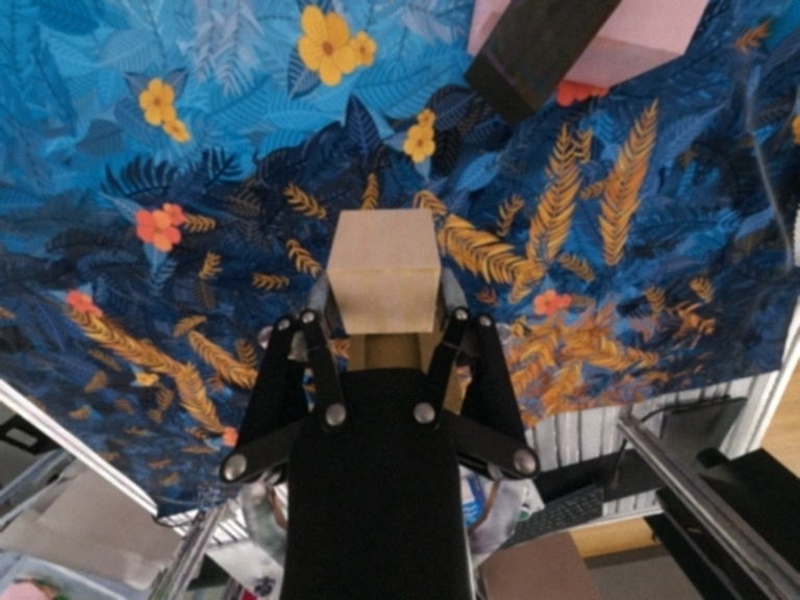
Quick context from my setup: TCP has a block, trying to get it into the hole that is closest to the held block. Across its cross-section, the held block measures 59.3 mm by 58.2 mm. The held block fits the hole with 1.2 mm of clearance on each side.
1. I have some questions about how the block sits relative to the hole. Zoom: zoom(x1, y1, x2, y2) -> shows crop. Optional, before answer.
zoom(250, 190, 520, 460)
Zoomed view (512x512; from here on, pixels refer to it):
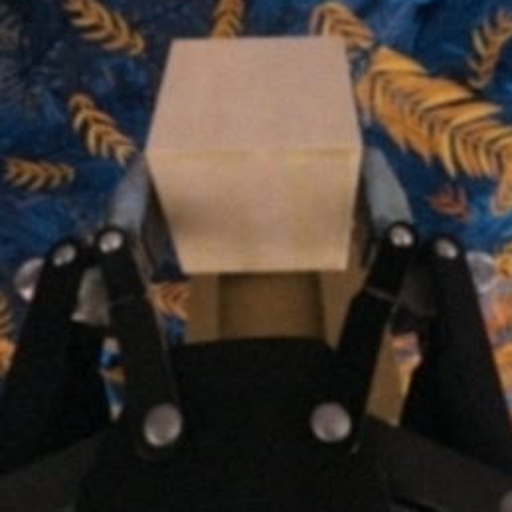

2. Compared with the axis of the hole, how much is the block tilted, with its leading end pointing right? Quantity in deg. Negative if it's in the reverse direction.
0

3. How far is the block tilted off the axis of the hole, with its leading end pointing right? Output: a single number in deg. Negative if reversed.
0

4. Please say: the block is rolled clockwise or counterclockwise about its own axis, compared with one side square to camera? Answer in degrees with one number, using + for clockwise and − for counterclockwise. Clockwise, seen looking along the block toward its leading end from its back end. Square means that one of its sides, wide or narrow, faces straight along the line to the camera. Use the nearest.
+4

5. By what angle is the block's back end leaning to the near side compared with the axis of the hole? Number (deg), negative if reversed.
0

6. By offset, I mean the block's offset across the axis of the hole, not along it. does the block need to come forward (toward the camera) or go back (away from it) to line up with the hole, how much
back, 6 mm

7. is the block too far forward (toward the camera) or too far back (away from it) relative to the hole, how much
too far forward, 6 mm

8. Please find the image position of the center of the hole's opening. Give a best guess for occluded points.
(270, 311)

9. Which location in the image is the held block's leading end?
(265, 211)

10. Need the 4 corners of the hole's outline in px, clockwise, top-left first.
(217, 268), (320, 264), (331, 361), (212, 366)

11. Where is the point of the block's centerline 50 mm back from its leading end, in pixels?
(257, 111)

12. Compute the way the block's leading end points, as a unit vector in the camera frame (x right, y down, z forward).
[0.02, 0.65, 0.76]

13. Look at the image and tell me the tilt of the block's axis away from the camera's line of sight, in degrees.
41°

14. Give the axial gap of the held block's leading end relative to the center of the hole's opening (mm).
94 mm

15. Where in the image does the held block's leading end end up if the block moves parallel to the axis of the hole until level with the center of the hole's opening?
(272, 321)

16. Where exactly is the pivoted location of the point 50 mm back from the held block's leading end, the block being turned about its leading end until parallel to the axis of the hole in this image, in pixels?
(258, 112)
